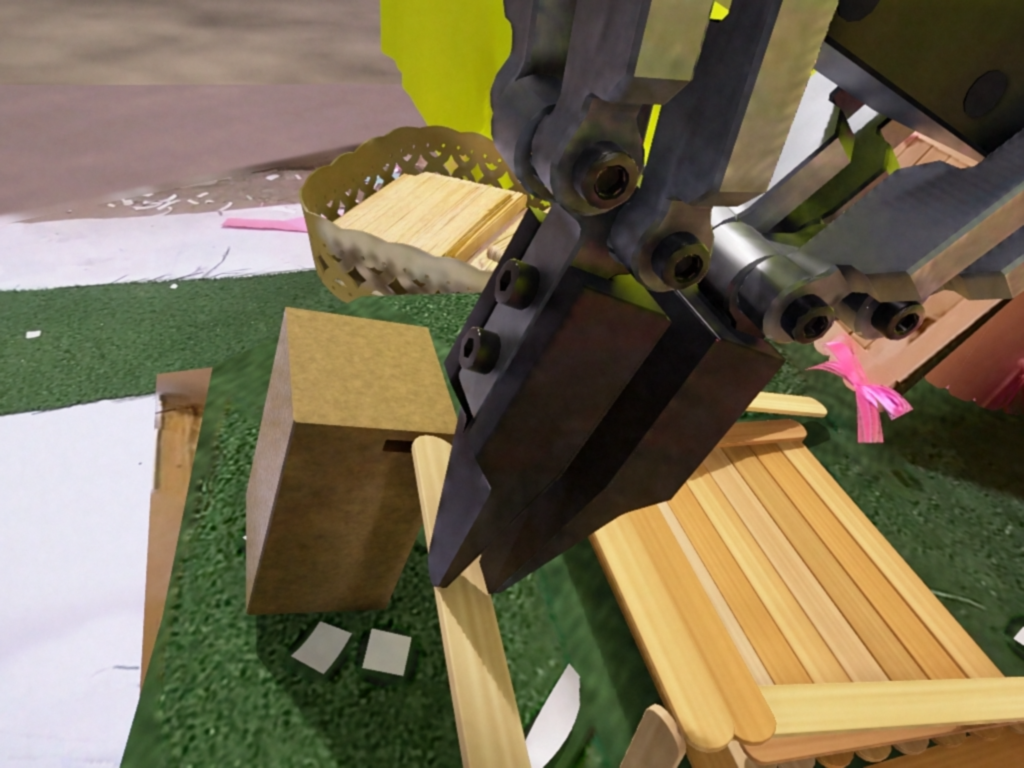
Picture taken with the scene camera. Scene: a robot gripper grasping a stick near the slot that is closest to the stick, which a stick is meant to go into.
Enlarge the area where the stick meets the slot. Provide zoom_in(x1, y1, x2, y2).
zoom_in(350, 370, 540, 560)
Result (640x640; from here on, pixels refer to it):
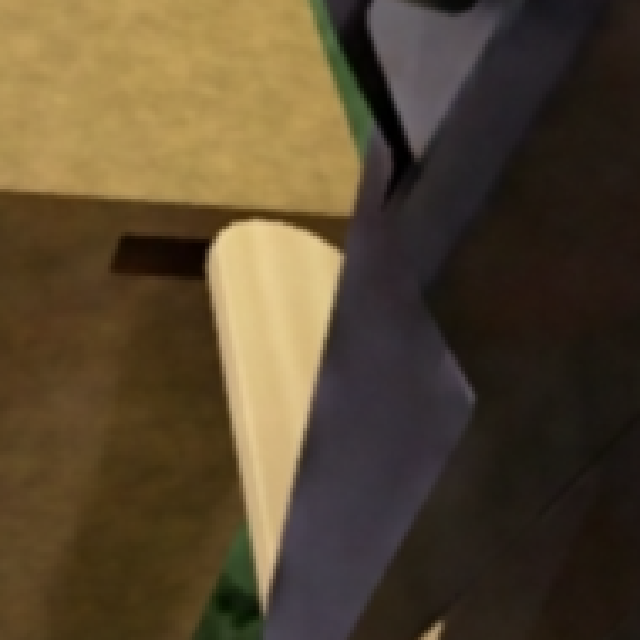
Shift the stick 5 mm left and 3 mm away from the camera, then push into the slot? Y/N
No. Tilt the stick's tail end 3 degrees right and 4 degrees away from the camera, pivoting on its leading end. Roll it 9 degrees counterclockwise, as seen from its tail end. Then make that move, and push it straight in.
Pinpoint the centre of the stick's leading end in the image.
(277, 232)
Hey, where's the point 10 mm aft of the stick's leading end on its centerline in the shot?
(300, 348)
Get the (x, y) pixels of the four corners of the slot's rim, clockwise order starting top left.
(121, 233), (296, 245), (280, 284), (107, 273)
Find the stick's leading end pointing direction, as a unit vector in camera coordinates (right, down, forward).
[-0.22, -0.61, 0.76]
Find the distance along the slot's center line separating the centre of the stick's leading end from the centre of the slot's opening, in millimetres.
2 mm
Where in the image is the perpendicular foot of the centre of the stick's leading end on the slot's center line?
(207, 281)
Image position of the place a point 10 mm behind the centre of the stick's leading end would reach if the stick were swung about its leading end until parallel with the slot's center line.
(310, 353)
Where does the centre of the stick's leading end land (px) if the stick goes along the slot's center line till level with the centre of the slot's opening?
(271, 210)
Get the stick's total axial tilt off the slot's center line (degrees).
5 degrees
